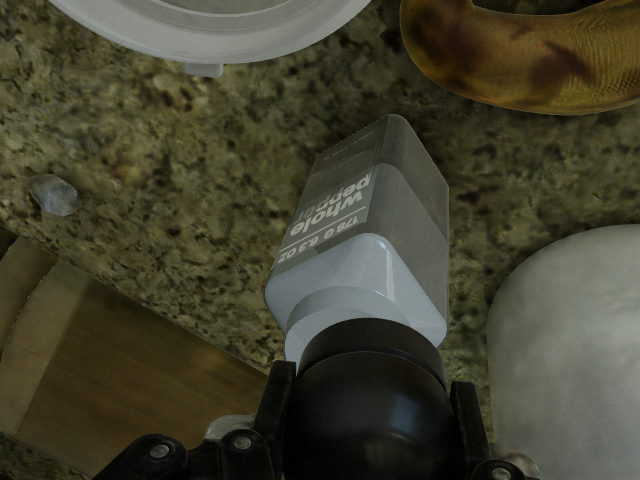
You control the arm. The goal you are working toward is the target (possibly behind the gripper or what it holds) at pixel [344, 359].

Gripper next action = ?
Tilt the held part's rear end 3 degrees left, pivoting on its leading end. Move the held part 9 mm left. Then push it straight on.

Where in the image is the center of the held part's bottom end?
(371, 374)

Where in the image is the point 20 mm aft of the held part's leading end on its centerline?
(369, 421)

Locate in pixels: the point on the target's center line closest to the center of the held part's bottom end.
(342, 368)

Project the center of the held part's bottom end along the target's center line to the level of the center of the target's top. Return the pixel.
(372, 364)
